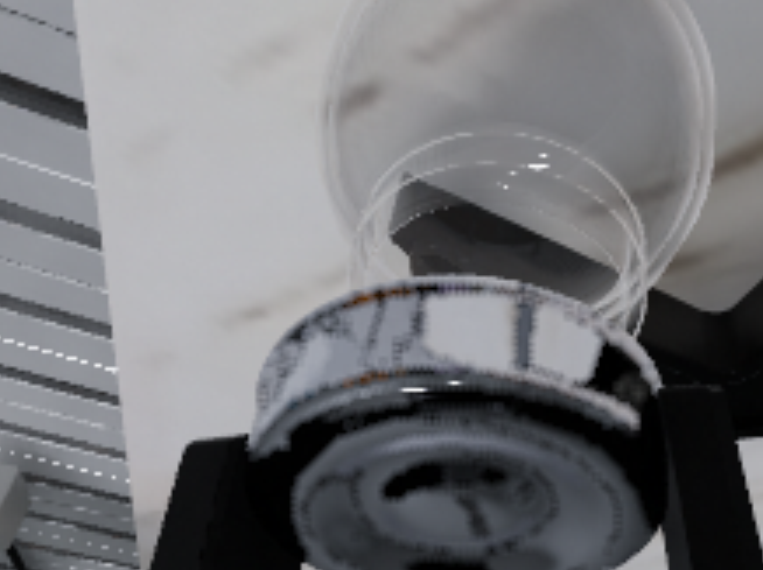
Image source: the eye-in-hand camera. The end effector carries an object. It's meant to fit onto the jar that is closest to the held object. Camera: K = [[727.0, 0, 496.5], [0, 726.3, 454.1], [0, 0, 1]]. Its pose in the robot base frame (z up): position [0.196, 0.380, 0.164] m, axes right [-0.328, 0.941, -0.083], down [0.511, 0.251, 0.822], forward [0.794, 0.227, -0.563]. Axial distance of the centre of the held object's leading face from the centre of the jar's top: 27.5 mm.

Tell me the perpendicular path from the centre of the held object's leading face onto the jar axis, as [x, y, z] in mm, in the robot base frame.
[6.2, 4.0, 0.0]

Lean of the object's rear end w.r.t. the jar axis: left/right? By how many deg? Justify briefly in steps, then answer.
Leading end at (462, 427)
10 mm back along its center line: (460, 491)
If it were straight, that would be at (454, 491)
The difference has a component of 5.8 px right
At about 8.04 px/mm, that's 5.8 / 8.04 = 0.7 mm
Its rear end leans asin(0.7 / 10) = 4° that way, so its leading end points left
Final answer: Right, 4°

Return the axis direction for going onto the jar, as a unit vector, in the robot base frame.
[0.00, 0.00, -1.00]

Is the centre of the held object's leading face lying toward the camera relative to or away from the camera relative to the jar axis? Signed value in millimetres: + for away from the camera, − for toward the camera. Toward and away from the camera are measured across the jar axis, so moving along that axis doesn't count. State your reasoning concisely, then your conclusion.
Leading end at (462, 427), jar at (493, 318)
Gap along the axis ≈ 27.5 mm
Pushed straight on, it lands at (482, 284)
Its miss has a component of 32.2 px toward the camera
Scale that way ≈ 4.65 px/mm
Offset = 32.2 / 4.65 = 6.9 mm
Final answer: -6.9
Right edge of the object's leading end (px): (657, 441)
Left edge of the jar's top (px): (345, 298)
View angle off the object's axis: 53°
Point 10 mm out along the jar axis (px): (488, 365)
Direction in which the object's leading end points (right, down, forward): [0.01, -0.82, 0.58]
